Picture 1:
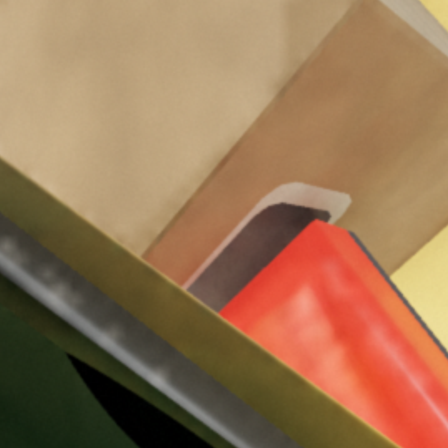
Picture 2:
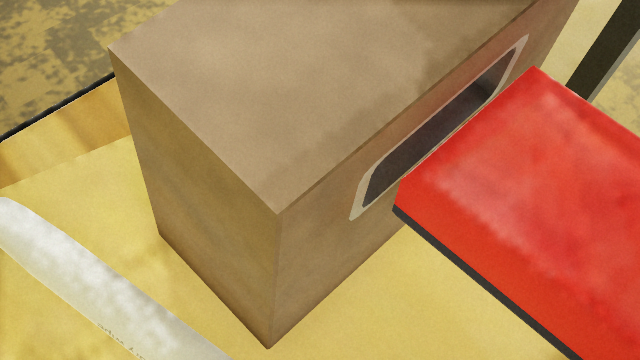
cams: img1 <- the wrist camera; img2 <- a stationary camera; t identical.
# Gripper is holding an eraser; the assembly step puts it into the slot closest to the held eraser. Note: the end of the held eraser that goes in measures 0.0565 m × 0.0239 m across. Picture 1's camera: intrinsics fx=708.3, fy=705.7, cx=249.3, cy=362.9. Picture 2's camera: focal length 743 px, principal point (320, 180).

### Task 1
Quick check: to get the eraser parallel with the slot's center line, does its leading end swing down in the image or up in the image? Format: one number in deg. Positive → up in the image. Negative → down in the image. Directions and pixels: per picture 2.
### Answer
+4

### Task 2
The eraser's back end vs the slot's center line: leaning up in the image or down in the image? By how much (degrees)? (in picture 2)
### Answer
Up, 4°

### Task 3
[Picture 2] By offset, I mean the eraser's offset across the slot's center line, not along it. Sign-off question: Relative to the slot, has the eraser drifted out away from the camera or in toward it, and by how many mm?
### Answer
Out away from the camera, 2.5 mm

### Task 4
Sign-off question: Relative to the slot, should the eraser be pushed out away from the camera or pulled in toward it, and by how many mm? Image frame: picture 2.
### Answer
In toward the camera, 2.5 mm

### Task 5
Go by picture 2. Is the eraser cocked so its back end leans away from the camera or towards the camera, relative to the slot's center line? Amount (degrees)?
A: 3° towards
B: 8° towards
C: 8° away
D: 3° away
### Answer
A

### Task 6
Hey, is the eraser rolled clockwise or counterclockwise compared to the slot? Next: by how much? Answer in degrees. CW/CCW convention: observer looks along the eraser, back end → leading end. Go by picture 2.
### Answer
Clockwise, 3°

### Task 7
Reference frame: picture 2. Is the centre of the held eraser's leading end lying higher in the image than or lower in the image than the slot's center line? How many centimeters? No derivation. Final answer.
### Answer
Higher, 0.20 cm

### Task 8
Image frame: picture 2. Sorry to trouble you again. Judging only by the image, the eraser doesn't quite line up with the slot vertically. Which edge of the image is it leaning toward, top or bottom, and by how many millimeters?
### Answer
Top, 2.0 mm
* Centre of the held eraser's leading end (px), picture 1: (237, 318)
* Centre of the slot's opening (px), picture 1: (210, 306)
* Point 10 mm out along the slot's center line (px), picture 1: (236, 344)
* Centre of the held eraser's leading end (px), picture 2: (461, 136)
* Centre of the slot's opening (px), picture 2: (439, 127)
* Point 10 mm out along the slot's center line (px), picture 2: (466, 150)
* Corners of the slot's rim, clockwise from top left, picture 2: (373, 167), (520, 41), (492, 95), (359, 212)
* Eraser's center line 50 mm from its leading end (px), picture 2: (613, 250)
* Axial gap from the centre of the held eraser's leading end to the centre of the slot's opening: 0.57 cm
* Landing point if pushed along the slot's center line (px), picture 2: (446, 123)
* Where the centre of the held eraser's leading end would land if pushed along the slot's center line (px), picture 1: (222, 297)

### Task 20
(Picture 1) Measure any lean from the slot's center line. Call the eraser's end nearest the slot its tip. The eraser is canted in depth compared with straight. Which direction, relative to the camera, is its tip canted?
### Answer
Away from the camera

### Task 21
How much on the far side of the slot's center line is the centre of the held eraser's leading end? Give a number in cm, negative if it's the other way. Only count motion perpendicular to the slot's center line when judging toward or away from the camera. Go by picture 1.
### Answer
-0.06

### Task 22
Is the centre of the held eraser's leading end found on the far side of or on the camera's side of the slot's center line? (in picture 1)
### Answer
Camera's side
